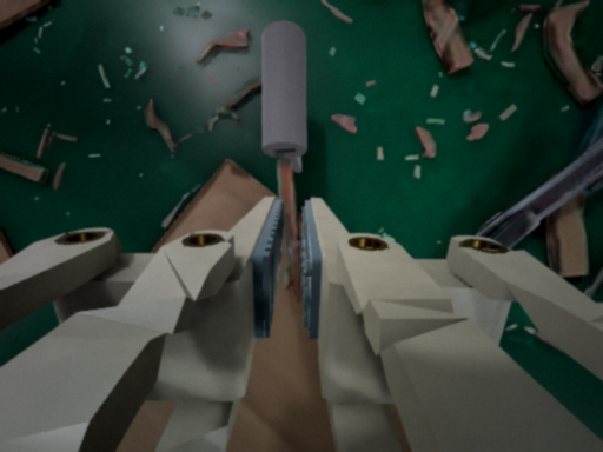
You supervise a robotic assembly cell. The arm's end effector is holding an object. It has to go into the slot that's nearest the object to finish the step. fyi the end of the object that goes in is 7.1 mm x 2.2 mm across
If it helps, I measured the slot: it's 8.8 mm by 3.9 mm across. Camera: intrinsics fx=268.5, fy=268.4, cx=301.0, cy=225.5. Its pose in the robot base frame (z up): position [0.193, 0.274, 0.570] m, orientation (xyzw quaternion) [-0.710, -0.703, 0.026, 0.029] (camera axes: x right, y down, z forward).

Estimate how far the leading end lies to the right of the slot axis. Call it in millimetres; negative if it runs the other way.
-0.4

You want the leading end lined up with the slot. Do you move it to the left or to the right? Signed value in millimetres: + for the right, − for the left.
0.4

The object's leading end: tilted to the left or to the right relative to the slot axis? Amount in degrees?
Left, 5.6 deg

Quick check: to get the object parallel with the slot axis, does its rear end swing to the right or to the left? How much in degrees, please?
Left, 5.6 deg

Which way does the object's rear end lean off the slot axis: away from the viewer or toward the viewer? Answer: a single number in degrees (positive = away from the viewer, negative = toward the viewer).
0.6

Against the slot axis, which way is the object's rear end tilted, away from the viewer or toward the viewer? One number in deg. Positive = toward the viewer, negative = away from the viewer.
-0.6

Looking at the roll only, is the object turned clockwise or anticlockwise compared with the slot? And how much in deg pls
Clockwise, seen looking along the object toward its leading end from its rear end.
Unclear from this view: somewhere between 28.0 deg clockwise and 4.0 deg anticlockwise. A closer look or another angle would help.

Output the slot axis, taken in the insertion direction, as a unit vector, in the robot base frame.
[-1.00, 0.00, 0.00]

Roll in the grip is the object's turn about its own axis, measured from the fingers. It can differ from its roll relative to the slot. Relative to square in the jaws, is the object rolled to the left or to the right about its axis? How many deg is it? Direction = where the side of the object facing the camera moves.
Unclear from this view: somewhere between 30.0 deg left and 2.0 deg right. A closer look or another angle would help.

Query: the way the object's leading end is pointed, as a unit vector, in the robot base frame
[-1.00, -0.10, 0.02]
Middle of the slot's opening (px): [284, 151]
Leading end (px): [283, 157]
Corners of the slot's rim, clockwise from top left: [272, 150], [294, 148], [296, 151], [275, 153]
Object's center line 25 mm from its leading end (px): [290, 218]
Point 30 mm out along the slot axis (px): [285, 225]
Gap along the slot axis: 2.2 mm
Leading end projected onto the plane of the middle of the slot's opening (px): [283, 152]
